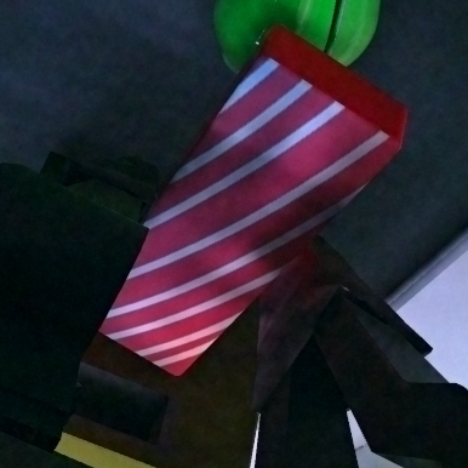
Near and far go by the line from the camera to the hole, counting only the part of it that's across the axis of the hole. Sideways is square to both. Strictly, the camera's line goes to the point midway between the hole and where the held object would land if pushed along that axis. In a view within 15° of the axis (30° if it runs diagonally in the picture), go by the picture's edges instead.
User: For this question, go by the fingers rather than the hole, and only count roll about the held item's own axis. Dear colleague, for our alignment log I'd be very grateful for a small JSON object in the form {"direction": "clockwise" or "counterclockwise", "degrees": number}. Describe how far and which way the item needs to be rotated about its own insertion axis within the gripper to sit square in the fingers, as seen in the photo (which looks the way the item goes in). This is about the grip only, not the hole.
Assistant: {"direction": "counterclockwise", "degrees": 5.6}
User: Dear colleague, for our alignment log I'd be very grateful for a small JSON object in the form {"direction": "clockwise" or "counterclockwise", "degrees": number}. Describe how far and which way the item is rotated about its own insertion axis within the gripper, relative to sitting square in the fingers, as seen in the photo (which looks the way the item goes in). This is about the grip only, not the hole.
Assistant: {"direction": "clockwise", "degrees": 5.6}
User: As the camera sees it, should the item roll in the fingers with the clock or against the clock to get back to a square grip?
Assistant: against the clock
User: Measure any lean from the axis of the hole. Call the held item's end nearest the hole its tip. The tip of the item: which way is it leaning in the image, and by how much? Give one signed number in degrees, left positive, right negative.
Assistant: 7.8°
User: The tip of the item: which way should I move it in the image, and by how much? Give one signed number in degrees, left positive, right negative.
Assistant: -7.8°
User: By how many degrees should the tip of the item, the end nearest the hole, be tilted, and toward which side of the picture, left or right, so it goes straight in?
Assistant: 7.8° to the right
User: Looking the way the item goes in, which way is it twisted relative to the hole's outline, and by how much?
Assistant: Clockwise, 4.9°
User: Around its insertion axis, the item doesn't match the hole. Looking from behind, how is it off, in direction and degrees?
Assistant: Clockwise by 4.9°
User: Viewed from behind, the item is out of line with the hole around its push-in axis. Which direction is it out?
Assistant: Clockwise
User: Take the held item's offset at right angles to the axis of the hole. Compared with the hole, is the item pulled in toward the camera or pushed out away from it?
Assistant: Pushed out
